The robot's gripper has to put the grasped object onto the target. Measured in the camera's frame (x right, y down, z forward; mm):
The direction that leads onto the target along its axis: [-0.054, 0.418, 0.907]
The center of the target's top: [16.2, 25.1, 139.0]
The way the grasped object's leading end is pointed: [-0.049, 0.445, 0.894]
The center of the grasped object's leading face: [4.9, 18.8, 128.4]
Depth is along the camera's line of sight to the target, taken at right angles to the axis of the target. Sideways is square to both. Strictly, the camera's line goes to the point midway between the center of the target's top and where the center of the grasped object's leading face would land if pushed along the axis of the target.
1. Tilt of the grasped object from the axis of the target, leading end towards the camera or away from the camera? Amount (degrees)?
1.4 degrees towards
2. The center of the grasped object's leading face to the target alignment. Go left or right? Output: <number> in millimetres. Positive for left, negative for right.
-11.4
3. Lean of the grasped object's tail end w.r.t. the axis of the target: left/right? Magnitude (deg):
1.0 degrees left
